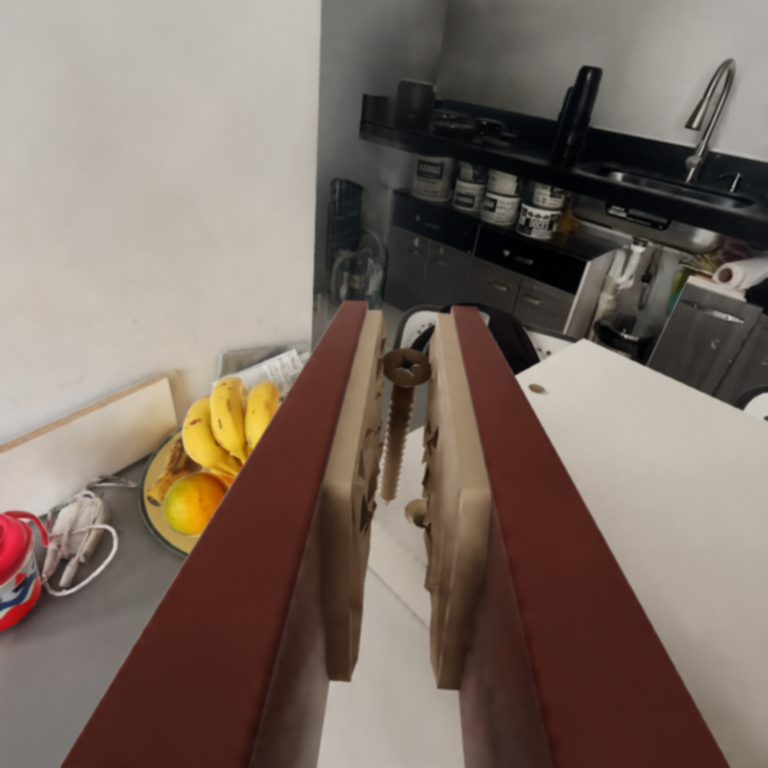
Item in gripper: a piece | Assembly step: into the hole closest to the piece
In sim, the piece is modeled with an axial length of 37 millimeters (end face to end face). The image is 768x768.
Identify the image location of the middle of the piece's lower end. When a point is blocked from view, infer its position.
[386, 506]
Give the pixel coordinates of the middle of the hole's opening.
[423, 513]
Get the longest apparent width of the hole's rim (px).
33 px
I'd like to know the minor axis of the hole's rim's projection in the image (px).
25 px
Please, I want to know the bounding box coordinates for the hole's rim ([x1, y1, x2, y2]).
[407, 501, 439, 526]
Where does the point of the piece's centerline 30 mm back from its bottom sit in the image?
[402, 397]
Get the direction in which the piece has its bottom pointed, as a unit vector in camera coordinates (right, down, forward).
[-0.08, 0.71, 0.70]
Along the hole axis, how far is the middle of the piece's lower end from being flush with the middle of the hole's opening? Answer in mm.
4 mm
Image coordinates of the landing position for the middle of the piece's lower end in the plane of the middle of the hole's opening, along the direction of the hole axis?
[384, 519]
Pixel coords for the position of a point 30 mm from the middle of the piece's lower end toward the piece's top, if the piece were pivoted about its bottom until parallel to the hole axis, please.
[407, 374]
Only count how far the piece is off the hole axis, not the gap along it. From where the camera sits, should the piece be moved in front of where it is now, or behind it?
behind
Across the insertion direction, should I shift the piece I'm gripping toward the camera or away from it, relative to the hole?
I should shift it away from the camera.
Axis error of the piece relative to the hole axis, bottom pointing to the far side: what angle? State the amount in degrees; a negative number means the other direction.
11.1
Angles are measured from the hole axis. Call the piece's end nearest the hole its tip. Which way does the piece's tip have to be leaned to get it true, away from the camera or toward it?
Toward
